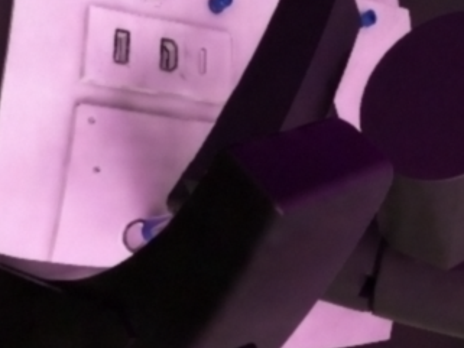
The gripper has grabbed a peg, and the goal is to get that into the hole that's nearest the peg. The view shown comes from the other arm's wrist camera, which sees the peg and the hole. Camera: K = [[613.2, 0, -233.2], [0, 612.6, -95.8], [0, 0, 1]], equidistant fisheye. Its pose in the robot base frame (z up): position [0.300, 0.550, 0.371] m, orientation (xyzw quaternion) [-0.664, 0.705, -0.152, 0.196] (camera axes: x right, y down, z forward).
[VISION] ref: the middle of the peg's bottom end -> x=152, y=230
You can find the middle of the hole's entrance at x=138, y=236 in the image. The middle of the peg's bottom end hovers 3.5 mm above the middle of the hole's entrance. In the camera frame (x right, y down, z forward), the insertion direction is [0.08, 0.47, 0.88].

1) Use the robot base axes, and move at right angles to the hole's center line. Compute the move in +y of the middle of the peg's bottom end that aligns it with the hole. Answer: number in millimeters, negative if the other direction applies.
8.2
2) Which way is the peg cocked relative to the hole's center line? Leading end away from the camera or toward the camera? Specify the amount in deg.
Can't tell exactly from this view: probably between 13.0 degrees toward and 15.0 degrees away. I'd look again from closer, or from another side.
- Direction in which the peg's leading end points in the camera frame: [0.13, 0.52, 0.84]
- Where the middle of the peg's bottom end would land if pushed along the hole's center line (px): x=149, y=230
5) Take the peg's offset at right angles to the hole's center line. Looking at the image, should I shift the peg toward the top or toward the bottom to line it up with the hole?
Shift it toward the bottom of the image.
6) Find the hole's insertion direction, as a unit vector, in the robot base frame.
[0.00, 0.00, -1.00]
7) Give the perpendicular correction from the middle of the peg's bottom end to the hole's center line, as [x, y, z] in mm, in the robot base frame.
[-1.9, 8.2, 0.0]
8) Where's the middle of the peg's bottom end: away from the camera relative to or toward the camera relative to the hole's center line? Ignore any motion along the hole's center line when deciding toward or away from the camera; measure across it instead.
Away
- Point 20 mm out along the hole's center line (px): x=154, y=236
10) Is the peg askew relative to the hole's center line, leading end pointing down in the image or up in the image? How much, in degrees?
Hard to tell from this view: probably between 16.0 degrees up and 12.0 degrees down. A closer look or another angle would help.
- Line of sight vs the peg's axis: 26.9 degrees
